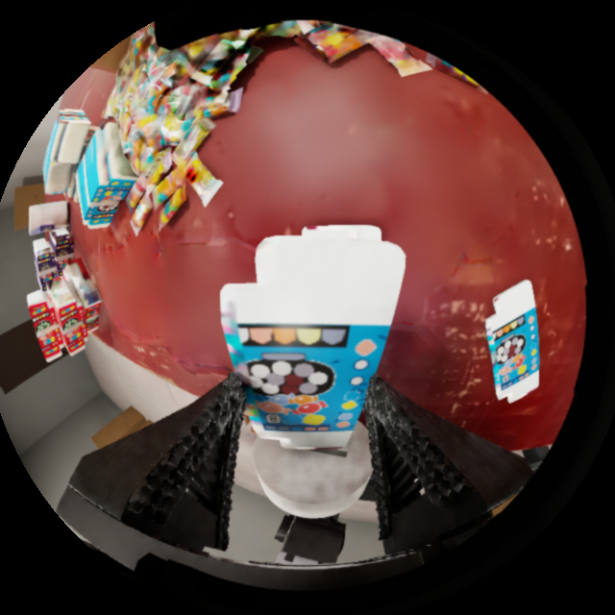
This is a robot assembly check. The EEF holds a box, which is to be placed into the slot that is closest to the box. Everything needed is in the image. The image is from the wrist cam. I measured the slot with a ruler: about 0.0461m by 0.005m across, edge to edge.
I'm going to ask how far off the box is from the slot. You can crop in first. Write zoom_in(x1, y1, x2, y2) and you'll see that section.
zoom_in(180, 210, 490, 520)
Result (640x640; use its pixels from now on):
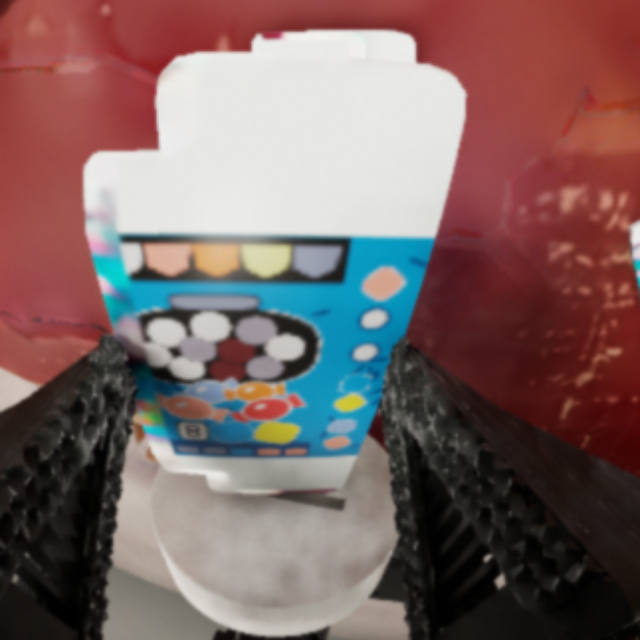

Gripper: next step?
Tilt the box's back end 3 deg to the left and 12 deg away from the viewer, pivoting on its leading end. Turn it 18 deg clockwise, as seen from its back end. Move the box 0.7 mm away from the viewer. Then slide it straight in.

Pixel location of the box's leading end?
(276, 489)

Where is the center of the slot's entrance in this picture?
(277, 492)

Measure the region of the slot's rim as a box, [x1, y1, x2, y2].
[212, 471, 346, 511]

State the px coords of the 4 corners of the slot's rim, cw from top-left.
(217, 471), (346, 499), (343, 511), (212, 481)

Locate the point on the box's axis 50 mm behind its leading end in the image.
(285, 416)

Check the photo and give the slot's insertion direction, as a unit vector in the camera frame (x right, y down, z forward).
[0.02, 0.94, 0.34]

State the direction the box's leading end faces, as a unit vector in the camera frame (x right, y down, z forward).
[-0.03, 0.85, 0.53]

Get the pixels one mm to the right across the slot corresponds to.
3.0

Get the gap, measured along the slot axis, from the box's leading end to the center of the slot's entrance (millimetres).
2.6 mm

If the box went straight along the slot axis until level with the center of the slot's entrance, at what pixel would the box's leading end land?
(276, 493)
